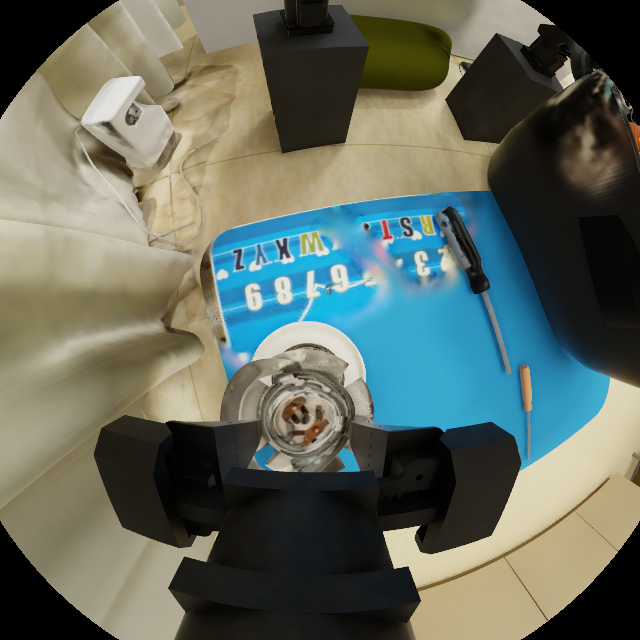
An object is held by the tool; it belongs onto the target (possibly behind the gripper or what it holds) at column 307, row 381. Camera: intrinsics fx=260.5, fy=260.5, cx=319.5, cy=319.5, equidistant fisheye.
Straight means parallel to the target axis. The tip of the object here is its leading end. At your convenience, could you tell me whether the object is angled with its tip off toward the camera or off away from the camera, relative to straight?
Away
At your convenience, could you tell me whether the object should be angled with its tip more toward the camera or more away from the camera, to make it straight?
Toward
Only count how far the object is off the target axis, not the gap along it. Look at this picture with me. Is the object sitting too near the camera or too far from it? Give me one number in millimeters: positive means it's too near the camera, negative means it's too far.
-9.8 mm
